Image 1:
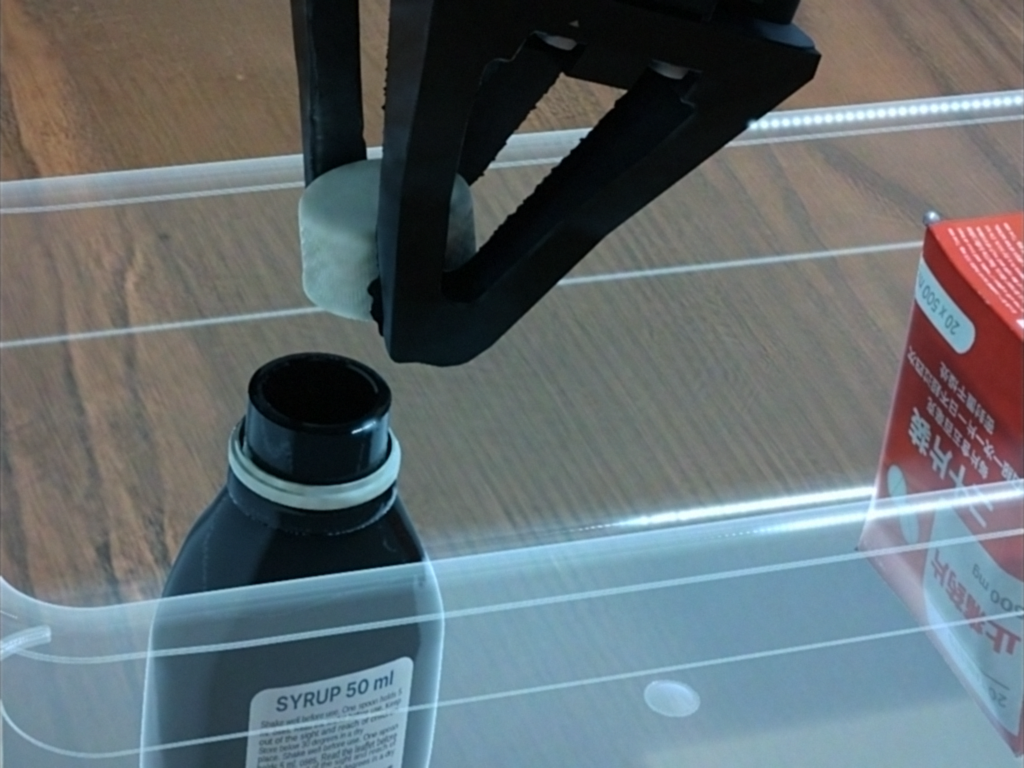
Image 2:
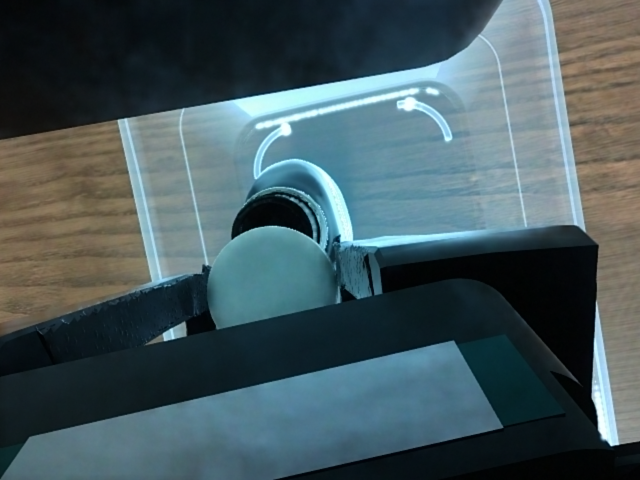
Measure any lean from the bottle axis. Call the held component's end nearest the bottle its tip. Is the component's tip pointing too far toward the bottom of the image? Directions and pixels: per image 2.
Yes
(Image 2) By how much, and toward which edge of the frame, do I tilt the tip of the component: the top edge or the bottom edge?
9° toward the top edge
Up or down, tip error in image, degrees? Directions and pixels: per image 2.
Down 9°
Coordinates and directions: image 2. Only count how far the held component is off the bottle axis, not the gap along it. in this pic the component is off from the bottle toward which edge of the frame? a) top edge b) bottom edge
b
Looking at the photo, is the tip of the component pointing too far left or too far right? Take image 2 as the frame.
It's pointing too far left.
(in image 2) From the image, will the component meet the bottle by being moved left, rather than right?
Yes
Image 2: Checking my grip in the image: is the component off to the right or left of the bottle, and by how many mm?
Right, 6 mm
